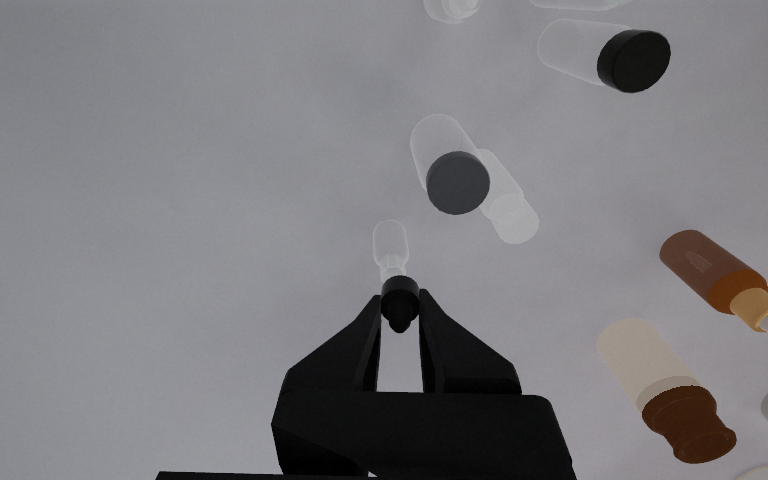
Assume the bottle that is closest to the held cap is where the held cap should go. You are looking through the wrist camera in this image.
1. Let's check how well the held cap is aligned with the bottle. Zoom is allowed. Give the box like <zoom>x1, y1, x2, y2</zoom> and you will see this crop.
<zoom>320, 250, 450, 380</zoom>
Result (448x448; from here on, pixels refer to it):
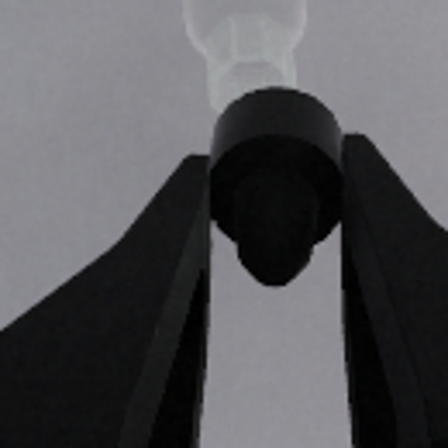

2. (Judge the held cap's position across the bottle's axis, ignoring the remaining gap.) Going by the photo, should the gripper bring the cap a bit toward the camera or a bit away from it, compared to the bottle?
A bit away from the camera, 2.3 mm.

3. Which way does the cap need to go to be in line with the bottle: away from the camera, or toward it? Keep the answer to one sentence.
It needs to go away from the camera.

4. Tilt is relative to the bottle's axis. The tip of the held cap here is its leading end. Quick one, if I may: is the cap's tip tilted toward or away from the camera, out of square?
Away

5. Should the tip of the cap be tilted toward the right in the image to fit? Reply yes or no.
no
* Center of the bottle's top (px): (253, 89)
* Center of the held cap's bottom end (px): (277, 144)
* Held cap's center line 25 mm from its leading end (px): (276, 248)
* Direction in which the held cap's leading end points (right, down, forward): [0.04, -0.39, 0.92]
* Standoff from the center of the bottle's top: 16.3 mm
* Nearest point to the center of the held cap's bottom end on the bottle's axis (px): (259, 159)
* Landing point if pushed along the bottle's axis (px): (269, 75)
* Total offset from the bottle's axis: 3.5 mm
